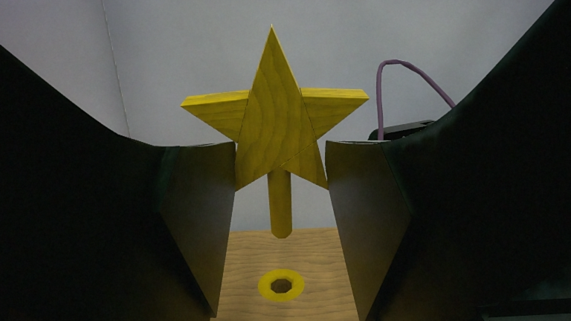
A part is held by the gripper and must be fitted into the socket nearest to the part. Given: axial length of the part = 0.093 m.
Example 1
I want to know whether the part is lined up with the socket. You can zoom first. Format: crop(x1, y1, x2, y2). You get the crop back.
crop(210, 160, 370, 320)
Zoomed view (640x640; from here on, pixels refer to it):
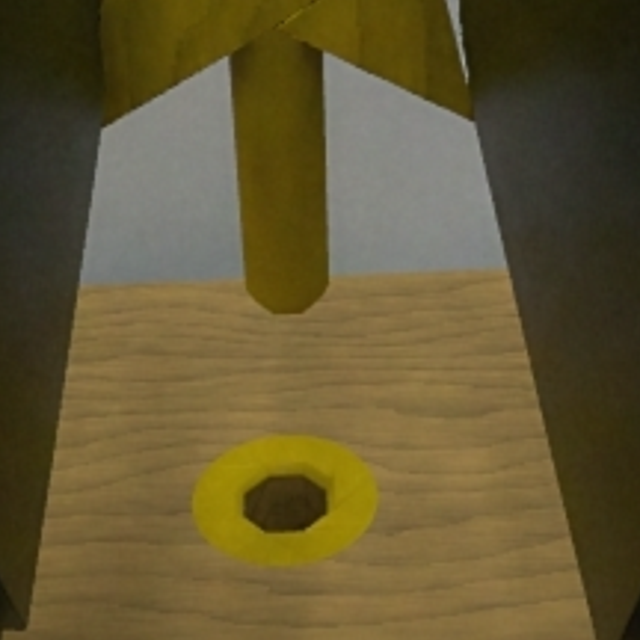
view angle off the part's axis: 47 deg

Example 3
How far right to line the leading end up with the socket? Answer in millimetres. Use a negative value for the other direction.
-1.7

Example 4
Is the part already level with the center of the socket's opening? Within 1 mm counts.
no

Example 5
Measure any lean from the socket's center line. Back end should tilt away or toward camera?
away

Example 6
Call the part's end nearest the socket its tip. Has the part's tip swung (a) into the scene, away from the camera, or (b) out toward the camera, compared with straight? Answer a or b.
a
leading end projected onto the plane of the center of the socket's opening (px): (298, 494)

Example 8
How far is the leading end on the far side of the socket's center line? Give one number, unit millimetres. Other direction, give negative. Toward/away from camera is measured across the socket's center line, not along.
0.2

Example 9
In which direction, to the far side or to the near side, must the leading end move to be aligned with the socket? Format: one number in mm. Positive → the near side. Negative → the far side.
0.2
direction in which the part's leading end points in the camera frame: [0.03, 0.87, 0.50]
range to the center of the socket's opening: 16.8 cm
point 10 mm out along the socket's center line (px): (281, 431)
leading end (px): (287, 292)
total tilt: 12 deg
